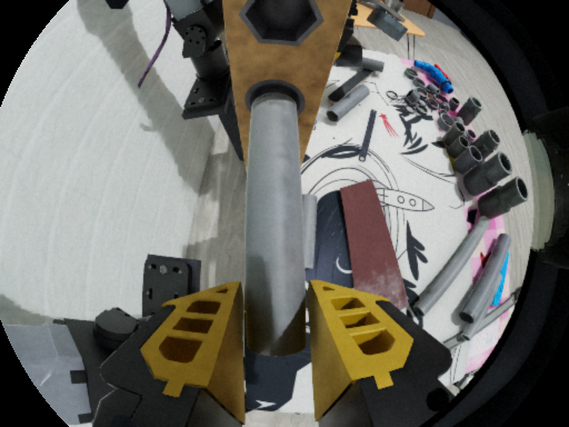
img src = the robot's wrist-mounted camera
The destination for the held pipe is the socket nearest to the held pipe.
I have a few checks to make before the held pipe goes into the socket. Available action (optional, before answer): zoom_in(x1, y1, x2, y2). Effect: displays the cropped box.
zoom_in(170, 60, 410, 300)
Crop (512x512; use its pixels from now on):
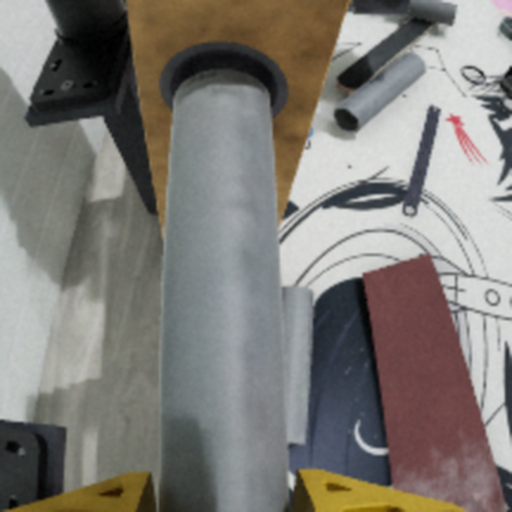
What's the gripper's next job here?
Tilt the held pipe's tail end 5 deg to the left, pivoting on its leading end. Then slide it straight in.
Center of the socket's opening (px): [223, 91]
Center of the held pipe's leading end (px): [222, 102]
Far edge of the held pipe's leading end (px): [217, 131]
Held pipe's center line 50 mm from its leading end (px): [221, 266]
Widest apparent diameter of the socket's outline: 108 px
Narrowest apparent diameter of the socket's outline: 76 px
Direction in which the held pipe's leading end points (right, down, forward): [-0.02, -0.97, 0.25]
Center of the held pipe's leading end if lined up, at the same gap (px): [221, 102]
